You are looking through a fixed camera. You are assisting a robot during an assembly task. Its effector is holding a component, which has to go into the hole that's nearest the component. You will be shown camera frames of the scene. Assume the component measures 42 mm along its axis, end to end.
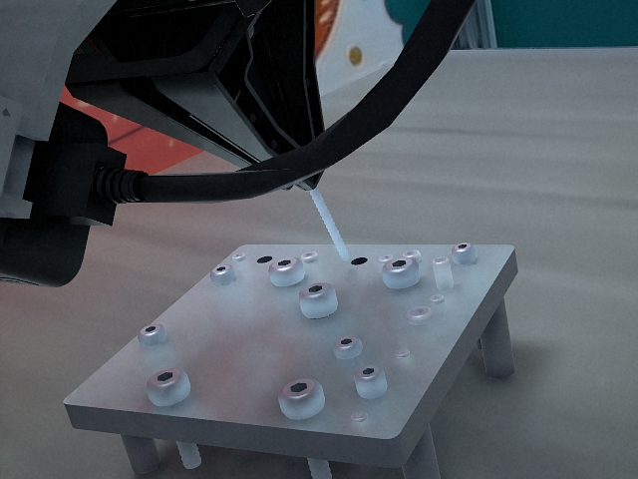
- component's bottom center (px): [346, 258]
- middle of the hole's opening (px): [359, 261]
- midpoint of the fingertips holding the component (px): [303, 173]
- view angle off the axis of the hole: 66°
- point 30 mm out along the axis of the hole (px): [342, 183]
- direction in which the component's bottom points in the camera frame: [0.36, 0.73, 0.58]

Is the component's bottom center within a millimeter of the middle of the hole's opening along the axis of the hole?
no
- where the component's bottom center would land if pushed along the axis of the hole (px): [349, 270]

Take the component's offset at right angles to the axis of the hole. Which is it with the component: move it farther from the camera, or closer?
Move it farther from the camera, 6 mm.

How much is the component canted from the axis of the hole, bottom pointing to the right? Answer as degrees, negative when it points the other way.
10

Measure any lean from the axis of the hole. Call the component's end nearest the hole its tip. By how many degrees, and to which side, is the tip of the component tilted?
10° to the right

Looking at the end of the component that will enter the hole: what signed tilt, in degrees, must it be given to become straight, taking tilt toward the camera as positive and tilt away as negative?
15°
